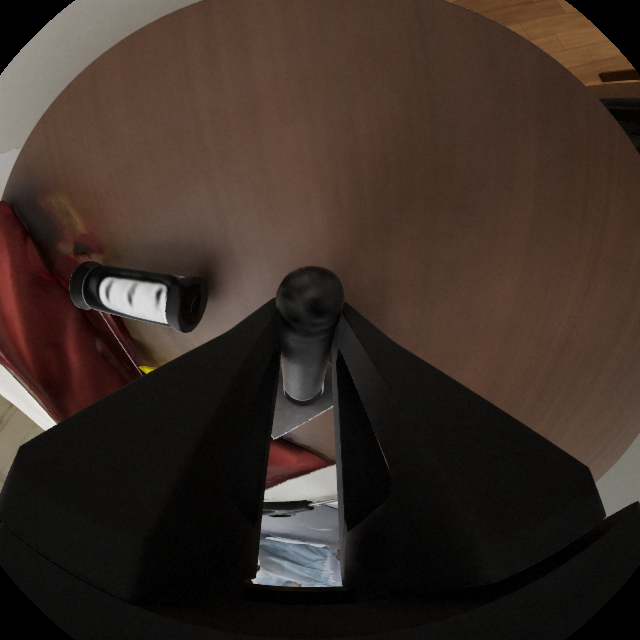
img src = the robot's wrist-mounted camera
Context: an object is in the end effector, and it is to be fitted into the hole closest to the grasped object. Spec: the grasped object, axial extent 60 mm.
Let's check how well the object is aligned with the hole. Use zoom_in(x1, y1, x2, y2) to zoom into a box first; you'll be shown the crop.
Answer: zoom_in(230, 280, 370, 420)
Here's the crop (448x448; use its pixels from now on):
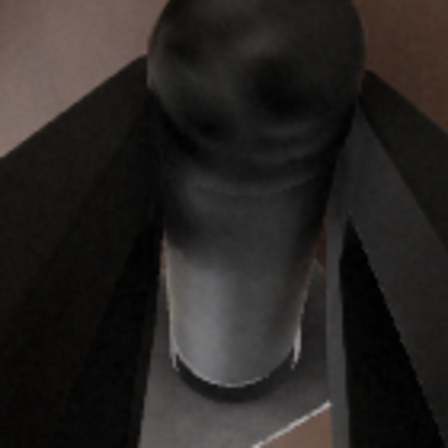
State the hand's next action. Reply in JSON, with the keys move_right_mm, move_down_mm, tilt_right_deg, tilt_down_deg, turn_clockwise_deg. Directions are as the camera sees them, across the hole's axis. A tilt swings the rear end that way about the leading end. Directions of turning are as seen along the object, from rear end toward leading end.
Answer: {"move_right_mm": 0.5, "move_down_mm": -0.1, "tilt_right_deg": -1, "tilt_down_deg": 15, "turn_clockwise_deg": 0}
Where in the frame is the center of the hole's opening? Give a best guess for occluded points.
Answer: (235, 340)
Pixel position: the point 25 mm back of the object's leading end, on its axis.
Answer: (237, 245)
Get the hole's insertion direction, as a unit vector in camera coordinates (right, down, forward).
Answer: [-0.06, 0.38, 0.92]
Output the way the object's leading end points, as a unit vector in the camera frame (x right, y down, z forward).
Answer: [-0.08, 0.61, 0.79]
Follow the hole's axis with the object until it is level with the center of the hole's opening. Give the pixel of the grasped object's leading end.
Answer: (231, 341)
